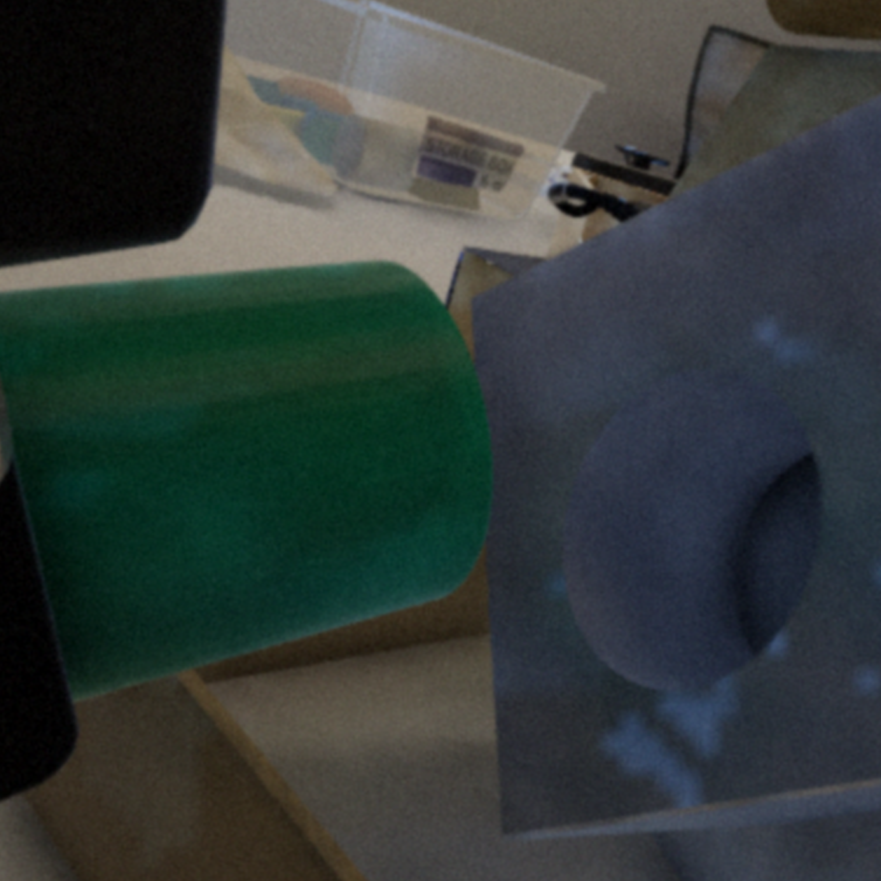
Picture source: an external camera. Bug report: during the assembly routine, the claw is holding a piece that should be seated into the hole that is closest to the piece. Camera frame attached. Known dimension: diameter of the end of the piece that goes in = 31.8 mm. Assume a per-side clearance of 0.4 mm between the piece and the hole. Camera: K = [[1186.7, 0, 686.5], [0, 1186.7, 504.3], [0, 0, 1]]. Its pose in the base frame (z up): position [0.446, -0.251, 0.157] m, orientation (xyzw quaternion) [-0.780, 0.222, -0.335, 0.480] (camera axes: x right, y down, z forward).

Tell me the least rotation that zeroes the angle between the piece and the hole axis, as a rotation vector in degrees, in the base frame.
[0, 25, 2]
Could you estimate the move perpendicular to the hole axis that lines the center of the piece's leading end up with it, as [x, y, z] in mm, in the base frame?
[0.6, -16.5, 2.7]
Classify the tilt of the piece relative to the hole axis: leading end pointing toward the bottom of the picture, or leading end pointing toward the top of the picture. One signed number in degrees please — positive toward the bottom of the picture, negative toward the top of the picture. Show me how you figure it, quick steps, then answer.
Leading end at (406, 432)
30 mm back along its center line: (60, 493)
If it were straight, that would be at (91, 340)
The difference has a component of 159.9 px toward the bottom of the picture
At about 13.17 px/mm, that's 159.9 / 13.17 = 12.1 mm
Its rear end leans asin(12.1 / 30) = 24° that way, so its leading end points toward the top of the picture
=> -24
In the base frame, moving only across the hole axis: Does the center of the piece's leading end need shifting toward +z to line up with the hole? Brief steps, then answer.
Move toward the bottom of the picture ≈ 1.4 mm, along [-0.22, -0.25, -0.94]
Move away from the viewer ≈ -16.7 mm, along [-0.06, 0.97, -0.24]
z: 1.4 × -0.94 + -16.7 × -0.24 = 2.7 mm
=> Yes
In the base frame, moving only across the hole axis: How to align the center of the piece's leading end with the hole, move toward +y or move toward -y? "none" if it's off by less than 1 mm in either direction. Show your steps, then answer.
Move toward the bottom of the picture ≈ 1.4 mm, along [-0.22, -0.25, -0.94]
Move away from the viewer ≈ -16.7 mm, along [-0.06, 0.97, -0.24]
y: 1.4 × -0.25 + -16.7 × 0.97 = -16.5 mm
=> -y
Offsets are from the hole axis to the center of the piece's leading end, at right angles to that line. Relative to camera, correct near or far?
Near
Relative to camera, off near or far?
Far
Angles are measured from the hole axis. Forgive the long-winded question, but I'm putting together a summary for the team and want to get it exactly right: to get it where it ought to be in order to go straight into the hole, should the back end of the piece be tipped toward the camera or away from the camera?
Toward
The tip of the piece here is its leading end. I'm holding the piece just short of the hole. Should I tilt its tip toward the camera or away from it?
Away from the camera.
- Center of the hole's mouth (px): (681, 526)
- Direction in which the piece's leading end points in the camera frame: [0.75, -0.20, 0.63]
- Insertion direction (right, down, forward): [0.59, 0.18, 0.79]
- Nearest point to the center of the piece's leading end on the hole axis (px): (521, 481)
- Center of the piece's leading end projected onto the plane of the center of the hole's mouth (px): (569, 480)
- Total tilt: 25°
